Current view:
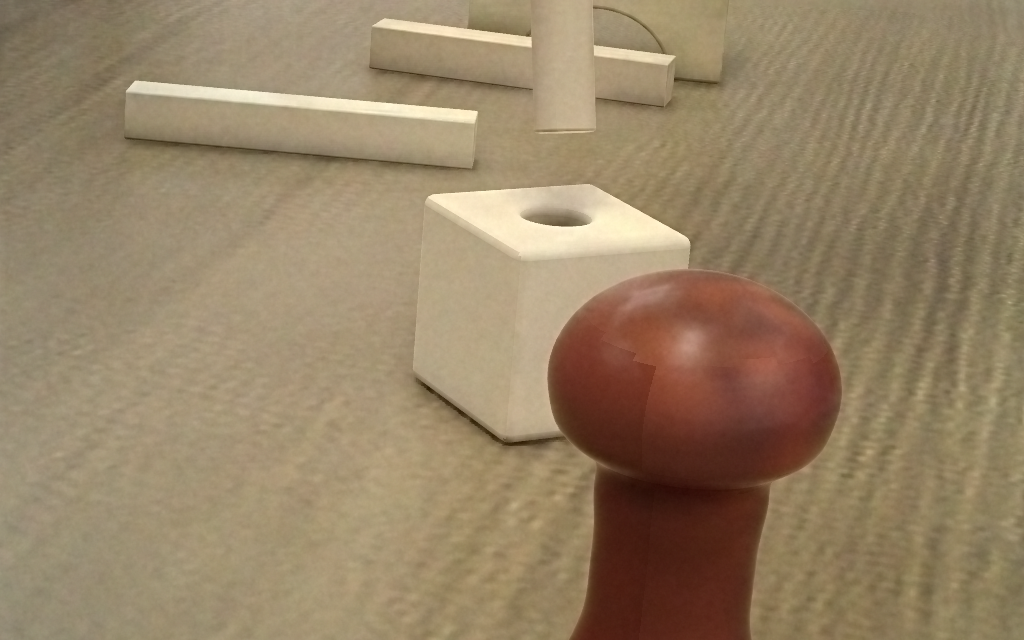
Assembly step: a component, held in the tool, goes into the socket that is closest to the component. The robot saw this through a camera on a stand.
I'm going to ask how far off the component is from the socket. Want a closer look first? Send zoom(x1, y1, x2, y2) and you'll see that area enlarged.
zoom(380, 0, 700, 320)
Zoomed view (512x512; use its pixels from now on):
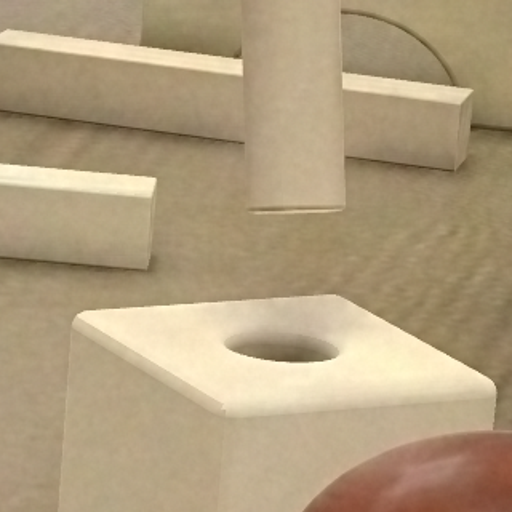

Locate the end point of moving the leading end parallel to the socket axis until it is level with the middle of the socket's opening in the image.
(284, 344)

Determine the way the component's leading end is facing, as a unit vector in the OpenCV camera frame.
[0.03, 1.00, 0.04]

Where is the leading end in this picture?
(295, 211)

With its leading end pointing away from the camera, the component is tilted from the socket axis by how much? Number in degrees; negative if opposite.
-16

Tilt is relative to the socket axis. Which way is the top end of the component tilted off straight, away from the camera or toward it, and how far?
Away from the camera, 16 degrees

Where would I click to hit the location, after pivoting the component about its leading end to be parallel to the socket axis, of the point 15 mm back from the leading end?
(310, 46)

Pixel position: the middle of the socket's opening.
(282, 343)

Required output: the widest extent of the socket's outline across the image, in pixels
113 px

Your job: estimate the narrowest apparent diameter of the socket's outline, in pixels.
31 px

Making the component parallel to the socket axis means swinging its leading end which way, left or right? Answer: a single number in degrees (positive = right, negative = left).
-7

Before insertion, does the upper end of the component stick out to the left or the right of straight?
left

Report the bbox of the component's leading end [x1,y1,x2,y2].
[246, 209, 345, 214]
